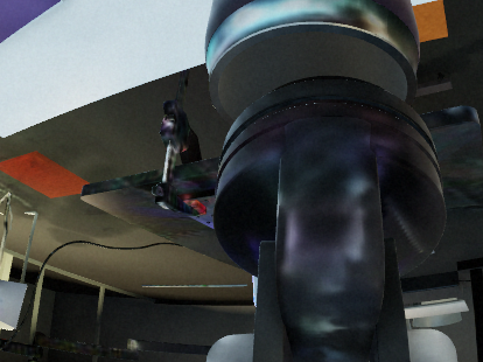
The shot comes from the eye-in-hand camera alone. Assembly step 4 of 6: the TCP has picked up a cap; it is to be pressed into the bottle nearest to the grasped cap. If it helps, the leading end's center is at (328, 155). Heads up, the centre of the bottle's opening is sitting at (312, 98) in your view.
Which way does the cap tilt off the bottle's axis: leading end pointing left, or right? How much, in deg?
right, 1°
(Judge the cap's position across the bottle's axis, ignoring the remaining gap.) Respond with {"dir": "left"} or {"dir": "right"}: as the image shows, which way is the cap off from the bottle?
{"dir": "right"}
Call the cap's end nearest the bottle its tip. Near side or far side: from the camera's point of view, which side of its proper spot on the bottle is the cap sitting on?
Far side
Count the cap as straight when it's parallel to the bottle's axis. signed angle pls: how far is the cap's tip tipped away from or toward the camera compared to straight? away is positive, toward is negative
+21°
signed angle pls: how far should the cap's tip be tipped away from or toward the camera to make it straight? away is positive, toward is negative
-21°
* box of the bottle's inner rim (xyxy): [218, 31, 407, 144]
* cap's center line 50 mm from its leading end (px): (330, 270)
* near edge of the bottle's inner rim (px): (309, 30)
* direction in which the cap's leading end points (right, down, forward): [0.03, -0.63, 0.78]
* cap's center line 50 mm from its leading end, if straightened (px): (331, 290)
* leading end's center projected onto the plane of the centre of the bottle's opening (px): (327, 116)
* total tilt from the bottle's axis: 21°
